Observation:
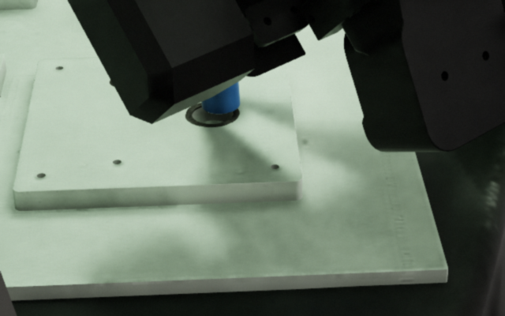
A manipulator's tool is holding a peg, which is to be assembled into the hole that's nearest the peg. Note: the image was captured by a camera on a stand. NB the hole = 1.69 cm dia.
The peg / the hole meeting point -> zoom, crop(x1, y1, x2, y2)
crop(170, 60, 270, 160)
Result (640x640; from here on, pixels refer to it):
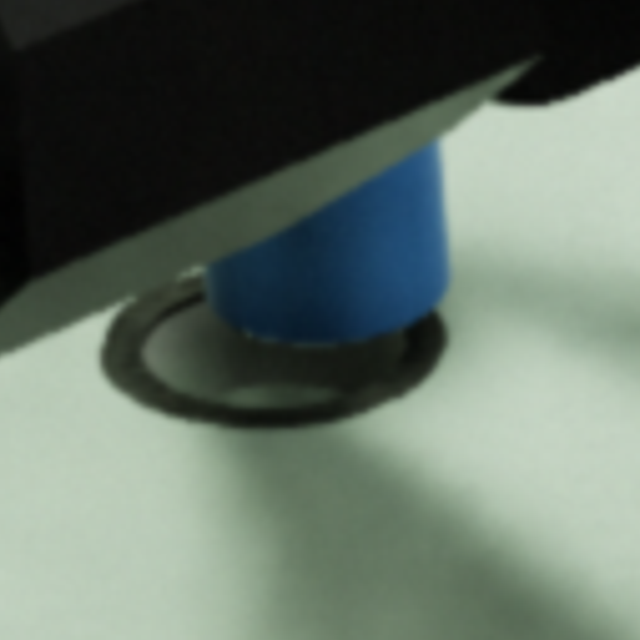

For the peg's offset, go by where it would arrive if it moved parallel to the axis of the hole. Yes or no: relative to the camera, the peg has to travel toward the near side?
Yes

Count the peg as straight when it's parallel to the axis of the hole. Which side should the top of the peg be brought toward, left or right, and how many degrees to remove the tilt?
Right, 3°

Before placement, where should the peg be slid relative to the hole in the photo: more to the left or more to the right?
It should be slid more to the left.

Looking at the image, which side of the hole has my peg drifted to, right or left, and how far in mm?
Right, 4 mm

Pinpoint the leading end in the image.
[328, 290]

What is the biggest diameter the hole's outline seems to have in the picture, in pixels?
265 px

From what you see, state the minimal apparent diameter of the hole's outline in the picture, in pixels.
129 px

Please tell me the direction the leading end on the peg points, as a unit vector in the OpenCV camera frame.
[0.06, 0.86, 0.50]

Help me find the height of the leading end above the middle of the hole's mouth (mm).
2 mm

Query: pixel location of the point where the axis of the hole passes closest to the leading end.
[273, 314]

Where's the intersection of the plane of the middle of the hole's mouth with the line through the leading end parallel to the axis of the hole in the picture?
[329, 318]

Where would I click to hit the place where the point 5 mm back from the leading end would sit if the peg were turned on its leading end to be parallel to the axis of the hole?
[326, 222]
